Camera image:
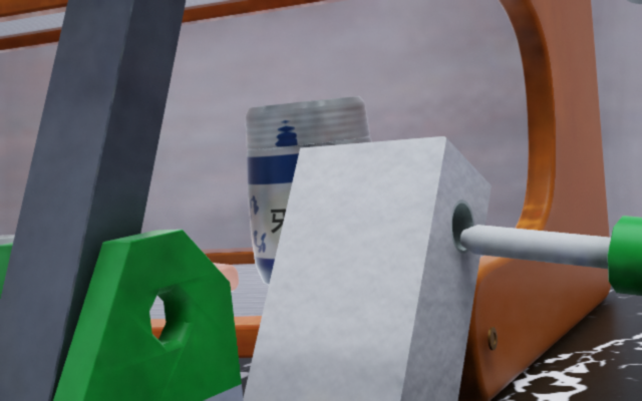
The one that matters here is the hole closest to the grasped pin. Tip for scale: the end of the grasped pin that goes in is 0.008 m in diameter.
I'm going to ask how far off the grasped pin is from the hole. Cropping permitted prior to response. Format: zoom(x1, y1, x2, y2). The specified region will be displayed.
zoom(450, 150, 590, 290)
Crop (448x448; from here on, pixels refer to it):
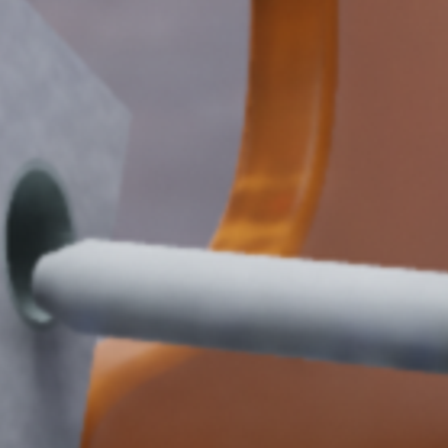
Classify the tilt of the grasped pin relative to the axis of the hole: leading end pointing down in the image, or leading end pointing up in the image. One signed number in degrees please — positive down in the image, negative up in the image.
-7
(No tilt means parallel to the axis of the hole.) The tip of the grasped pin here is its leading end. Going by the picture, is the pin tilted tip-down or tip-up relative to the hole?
tip-up
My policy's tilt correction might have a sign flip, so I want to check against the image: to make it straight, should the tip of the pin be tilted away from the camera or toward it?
The tip should be tilted away from the camera.
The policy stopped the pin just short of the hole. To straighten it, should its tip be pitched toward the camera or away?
Its tip should be pitched away from the camera.
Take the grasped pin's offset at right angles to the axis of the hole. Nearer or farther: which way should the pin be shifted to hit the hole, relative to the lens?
Farther
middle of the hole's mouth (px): (39, 245)
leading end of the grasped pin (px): (41, 282)
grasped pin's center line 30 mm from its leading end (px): (385, 317)
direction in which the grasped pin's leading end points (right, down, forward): [-0.85, -0.08, 0.51]
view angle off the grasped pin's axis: 66 degrees
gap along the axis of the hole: 0.6 mm
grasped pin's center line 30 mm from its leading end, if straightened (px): (381, 273)
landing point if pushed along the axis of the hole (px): (34, 282)
